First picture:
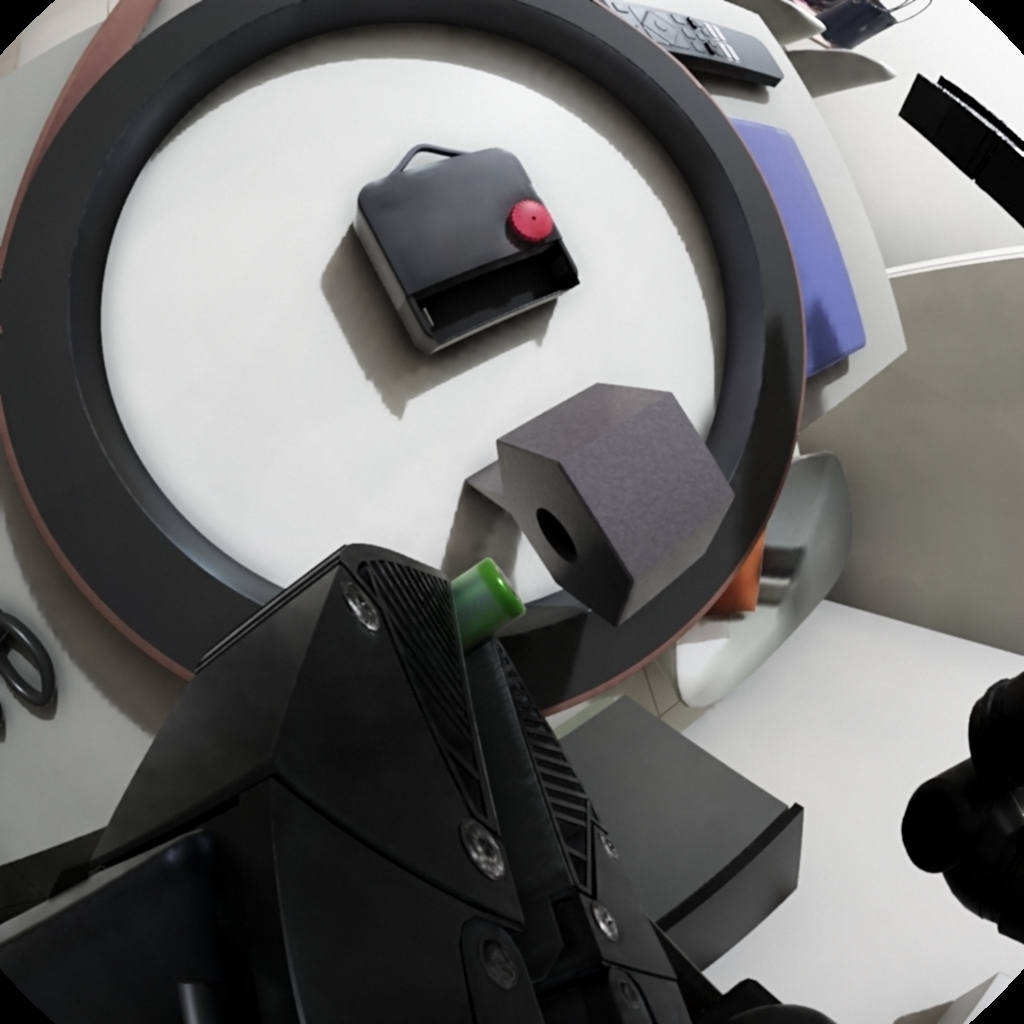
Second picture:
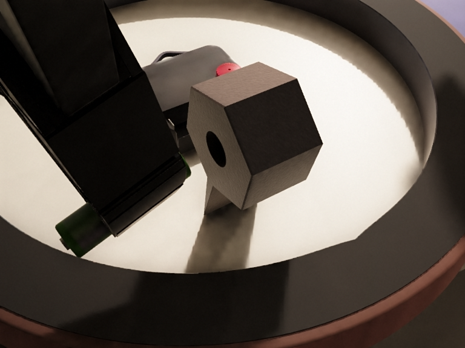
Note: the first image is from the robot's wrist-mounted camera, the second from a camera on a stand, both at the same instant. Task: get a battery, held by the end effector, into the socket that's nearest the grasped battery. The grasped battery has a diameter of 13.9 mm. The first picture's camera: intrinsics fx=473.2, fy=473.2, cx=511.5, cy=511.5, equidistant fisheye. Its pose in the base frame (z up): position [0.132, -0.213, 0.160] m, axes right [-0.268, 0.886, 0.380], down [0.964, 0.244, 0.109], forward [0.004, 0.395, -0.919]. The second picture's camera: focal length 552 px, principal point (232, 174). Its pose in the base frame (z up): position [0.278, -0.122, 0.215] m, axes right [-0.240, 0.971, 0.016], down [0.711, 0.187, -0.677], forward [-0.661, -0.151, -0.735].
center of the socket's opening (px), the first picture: (556, 536)
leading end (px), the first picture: (509, 583)
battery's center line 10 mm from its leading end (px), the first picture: (469, 609)
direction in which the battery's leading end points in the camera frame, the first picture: [0.82, -0.57, 0.03]
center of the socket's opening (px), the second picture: (215, 149)
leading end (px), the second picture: (181, 159)
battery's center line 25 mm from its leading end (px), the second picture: (124, 200)
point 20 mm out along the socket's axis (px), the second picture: (168, 169)
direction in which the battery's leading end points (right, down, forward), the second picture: [0.77, -0.59, 0.25]
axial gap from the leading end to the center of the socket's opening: 15.3 mm
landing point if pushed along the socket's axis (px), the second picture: (217, 143)
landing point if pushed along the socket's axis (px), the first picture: (566, 543)
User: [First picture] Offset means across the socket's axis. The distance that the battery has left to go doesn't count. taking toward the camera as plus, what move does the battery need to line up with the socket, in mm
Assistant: -3.1 mm
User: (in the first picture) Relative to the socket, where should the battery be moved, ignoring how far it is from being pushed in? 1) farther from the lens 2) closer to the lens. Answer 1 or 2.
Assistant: 1
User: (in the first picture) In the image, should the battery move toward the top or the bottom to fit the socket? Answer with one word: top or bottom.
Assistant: top
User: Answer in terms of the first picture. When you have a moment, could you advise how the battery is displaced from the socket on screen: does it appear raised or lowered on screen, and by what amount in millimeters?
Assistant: Lowered, 2.5 mm
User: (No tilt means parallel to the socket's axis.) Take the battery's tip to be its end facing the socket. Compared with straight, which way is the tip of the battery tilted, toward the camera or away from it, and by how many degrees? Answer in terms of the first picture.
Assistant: Toward the camera, 14°
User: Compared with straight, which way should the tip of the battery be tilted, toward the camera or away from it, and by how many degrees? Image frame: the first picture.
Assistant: Away from the camera, 14°
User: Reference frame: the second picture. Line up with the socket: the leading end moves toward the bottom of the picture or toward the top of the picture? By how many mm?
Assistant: 1.7 mm down
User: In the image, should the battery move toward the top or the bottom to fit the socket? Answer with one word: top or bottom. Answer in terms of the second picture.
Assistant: bottom
